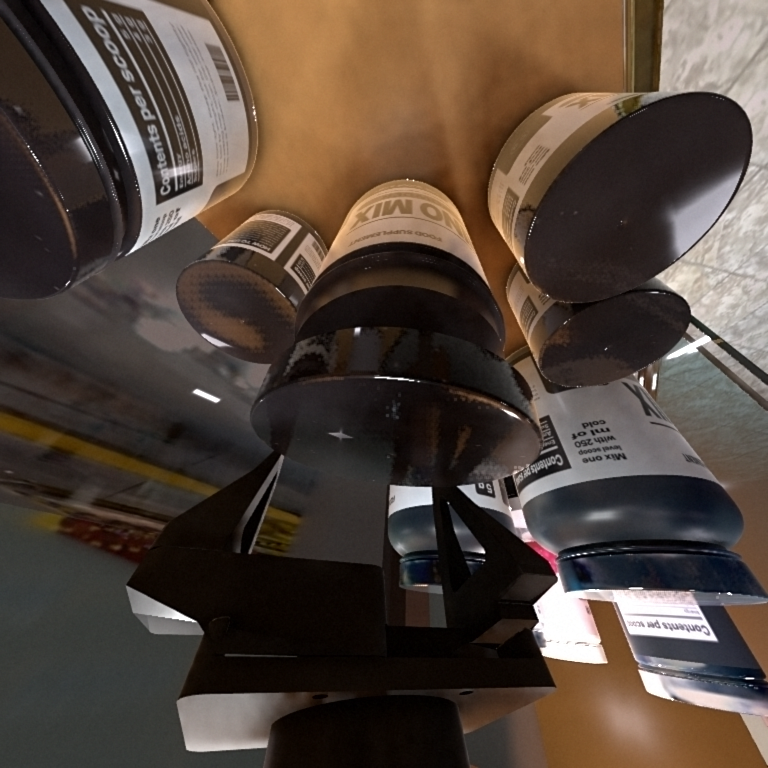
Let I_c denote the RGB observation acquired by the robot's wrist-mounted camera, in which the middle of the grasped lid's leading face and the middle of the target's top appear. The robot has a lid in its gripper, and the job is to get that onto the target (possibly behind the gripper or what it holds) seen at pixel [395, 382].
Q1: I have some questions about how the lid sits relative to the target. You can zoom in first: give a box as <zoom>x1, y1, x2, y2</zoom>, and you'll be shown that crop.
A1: <zoom>180, 110, 630, 560</zoom>
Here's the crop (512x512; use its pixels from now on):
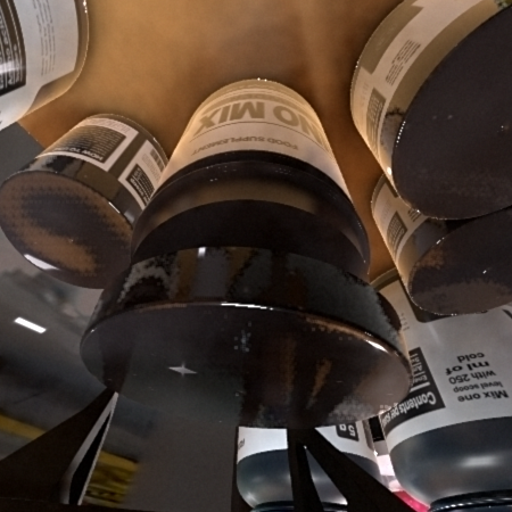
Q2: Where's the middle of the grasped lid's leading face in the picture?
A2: (243, 349)
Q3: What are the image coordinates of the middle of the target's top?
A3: (245, 309)
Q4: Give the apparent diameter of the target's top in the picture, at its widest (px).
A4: 243 px
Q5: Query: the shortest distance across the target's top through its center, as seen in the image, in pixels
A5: 168 px
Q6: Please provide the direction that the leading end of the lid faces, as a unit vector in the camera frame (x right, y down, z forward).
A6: [0.10, -0.83, 0.55]
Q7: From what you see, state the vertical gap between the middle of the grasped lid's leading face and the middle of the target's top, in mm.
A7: 23.7 mm
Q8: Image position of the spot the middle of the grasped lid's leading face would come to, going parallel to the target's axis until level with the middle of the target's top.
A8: (245, 309)
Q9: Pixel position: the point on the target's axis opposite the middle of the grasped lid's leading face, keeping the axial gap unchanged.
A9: (242, 349)
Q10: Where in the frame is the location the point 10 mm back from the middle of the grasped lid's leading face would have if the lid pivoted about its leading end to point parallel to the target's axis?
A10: (242, 369)
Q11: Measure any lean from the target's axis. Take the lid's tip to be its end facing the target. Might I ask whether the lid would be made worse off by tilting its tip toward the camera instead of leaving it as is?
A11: Yes
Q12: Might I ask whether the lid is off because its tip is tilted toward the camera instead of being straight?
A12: Yes
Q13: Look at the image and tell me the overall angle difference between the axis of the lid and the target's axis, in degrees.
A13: 7.9°
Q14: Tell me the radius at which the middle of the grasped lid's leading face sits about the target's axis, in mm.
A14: 0.3 mm
